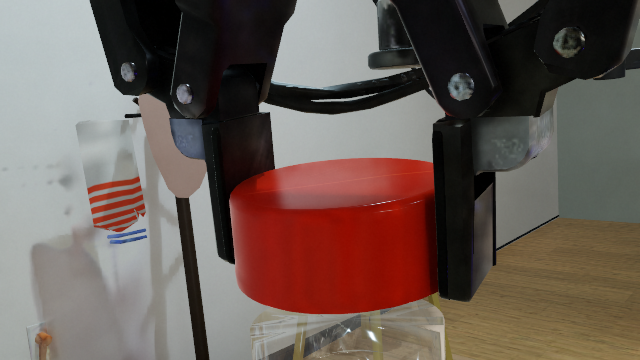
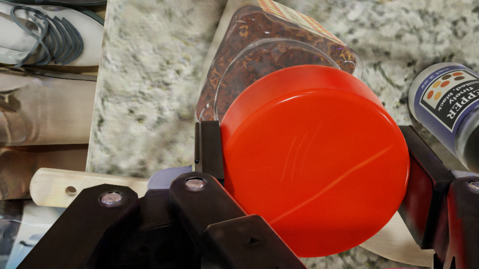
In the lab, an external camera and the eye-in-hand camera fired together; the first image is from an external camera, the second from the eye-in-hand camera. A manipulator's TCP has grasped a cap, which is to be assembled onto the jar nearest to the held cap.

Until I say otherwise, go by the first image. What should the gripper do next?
Swing the cap's back end 5 degrees away from the viewer, pivoting on its leading end. Shift the cap 2 mm to the left and 4 mm away from the viewer. Then push it straight on.
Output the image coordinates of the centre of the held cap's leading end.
[349, 264]
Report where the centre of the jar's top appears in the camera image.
[346, 319]
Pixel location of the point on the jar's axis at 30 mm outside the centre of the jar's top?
[338, 205]
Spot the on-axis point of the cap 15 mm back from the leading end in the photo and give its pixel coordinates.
[344, 206]
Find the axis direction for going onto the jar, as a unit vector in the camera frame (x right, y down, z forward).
[0.07, 0.99, 0.13]
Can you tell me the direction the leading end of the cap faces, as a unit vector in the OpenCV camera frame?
[0.09, 0.97, 0.22]
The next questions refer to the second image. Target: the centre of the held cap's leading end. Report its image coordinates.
[302, 147]
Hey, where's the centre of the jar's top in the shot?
[287, 123]
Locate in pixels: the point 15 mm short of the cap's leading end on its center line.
[310, 170]
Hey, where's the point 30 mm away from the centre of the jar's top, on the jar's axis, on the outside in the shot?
[297, 156]
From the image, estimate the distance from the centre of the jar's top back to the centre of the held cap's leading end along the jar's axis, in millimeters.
16 mm
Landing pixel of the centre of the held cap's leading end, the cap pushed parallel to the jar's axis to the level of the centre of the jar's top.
[296, 131]
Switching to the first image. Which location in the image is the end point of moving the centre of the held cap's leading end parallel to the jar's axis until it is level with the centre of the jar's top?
[353, 325]
